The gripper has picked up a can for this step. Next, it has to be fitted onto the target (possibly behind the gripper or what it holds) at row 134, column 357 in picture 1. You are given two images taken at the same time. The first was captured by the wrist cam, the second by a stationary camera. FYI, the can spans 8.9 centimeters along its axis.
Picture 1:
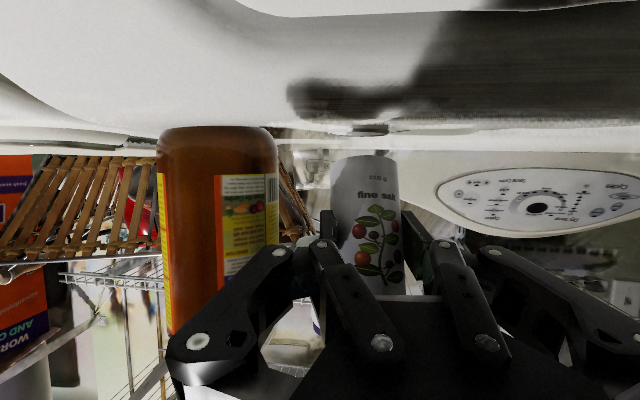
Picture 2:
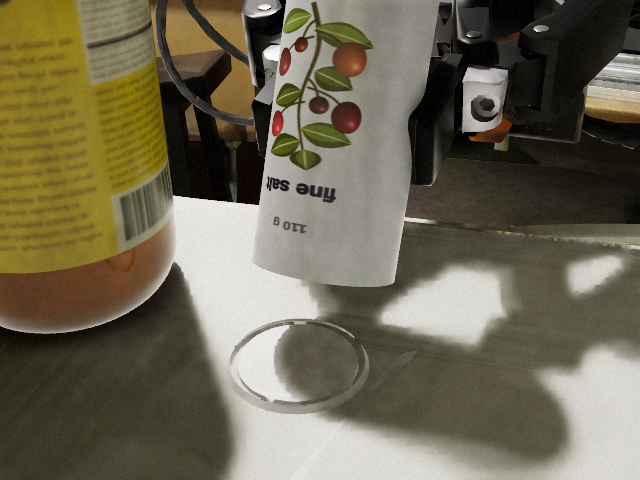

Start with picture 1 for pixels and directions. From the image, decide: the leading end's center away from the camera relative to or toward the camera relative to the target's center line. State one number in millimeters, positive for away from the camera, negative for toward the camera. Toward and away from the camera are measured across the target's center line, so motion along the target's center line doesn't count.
-14
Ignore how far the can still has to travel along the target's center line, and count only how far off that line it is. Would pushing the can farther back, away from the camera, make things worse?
No
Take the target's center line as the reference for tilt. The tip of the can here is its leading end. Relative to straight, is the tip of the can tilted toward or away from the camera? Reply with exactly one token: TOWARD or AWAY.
AWAY
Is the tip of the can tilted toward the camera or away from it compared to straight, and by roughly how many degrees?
Away from the camera, 23°
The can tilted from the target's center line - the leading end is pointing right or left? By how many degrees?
left, 4 degrees
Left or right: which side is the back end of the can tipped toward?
Right
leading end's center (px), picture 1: (363, 168)
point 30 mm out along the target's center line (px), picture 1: (355, 180)
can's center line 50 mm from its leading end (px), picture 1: (366, 251)
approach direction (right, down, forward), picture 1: [0.02, -0.99, -0.14]
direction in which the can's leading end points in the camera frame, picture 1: [0.00, -0.97, 0.26]
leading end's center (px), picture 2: (323, 269)
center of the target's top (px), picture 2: (297, 358)
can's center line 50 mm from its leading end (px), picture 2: (349, 90)
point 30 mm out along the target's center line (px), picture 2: (294, 267)
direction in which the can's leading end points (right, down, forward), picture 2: [-0.14, 0.98, 0.14]
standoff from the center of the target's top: 22 mm
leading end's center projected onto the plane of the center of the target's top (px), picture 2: (323, 331)
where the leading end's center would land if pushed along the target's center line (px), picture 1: (364, 132)
